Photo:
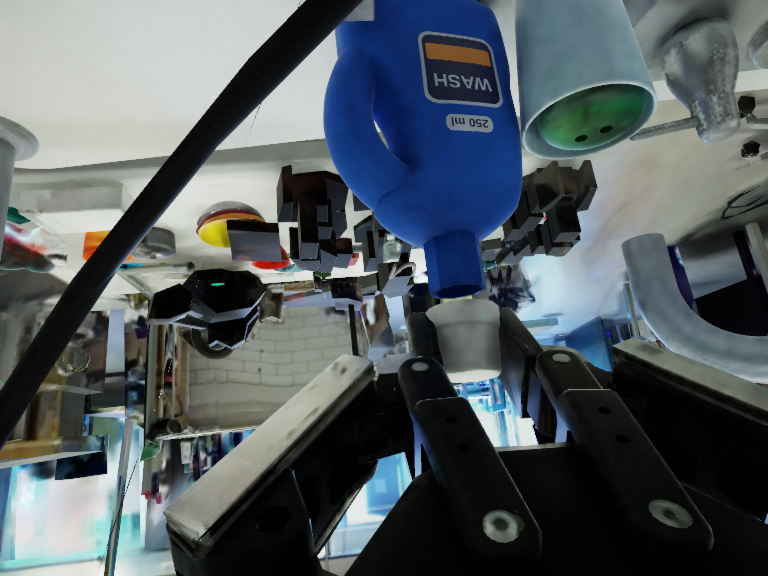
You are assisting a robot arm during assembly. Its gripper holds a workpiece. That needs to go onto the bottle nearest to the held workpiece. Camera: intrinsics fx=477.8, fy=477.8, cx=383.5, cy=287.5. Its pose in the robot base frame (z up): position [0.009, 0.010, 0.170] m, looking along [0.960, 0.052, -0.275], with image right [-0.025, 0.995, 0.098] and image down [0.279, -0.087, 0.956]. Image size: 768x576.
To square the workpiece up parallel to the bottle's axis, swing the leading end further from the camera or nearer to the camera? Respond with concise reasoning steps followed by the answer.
If it were straight, the workpiece would be seen about 78° from end-on
It's seen about 72° from end-on
Its back end leans 78 - 72 = 6° nearer to the camera, so its leading end points further from the camera
=> nearer

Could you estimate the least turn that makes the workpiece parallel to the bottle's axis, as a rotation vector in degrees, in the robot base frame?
[-3, 6, 0]

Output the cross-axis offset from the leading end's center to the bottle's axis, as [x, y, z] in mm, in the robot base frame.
[0.1, -0.1, 0.0]

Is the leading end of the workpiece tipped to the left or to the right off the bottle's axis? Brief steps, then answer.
Leading end at [461, 311]
20 mm back along its center line: [468, 368]
If it were straight, that would be at [470, 368]
The difference has a component of 1.8 px to the left
At about 3.02 px/mm, that's 1.8 / 3.02 = 0.6 mm
Its back end leans asin(0.6 / 20) = 2° that way, so its leading end points to the right
=> right

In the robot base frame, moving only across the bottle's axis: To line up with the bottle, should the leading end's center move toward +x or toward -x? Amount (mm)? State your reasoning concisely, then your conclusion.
Move to the right ≈ -0.1 mm, along [-0.21, 0.98, 0.00]
Move further from the camera ≈ 0.1 mm, along [0.98, 0.21, 0.00]
x: -0.1 × -0.21 + 0.1 × 0.98 = 0.1 mm
=> +x, 0.1 mm

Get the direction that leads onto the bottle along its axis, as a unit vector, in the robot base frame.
[0.00, 0.00, -1.00]

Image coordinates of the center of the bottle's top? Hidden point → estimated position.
[458, 291]

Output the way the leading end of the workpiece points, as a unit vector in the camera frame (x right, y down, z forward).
[-0.05, -0.93, 0.37]

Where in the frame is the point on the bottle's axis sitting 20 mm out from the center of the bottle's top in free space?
[466, 347]

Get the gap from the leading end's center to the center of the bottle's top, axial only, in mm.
7.3 mm

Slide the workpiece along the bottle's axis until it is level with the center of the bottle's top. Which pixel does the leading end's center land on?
[458, 291]

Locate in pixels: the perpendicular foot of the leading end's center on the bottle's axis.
[461, 311]
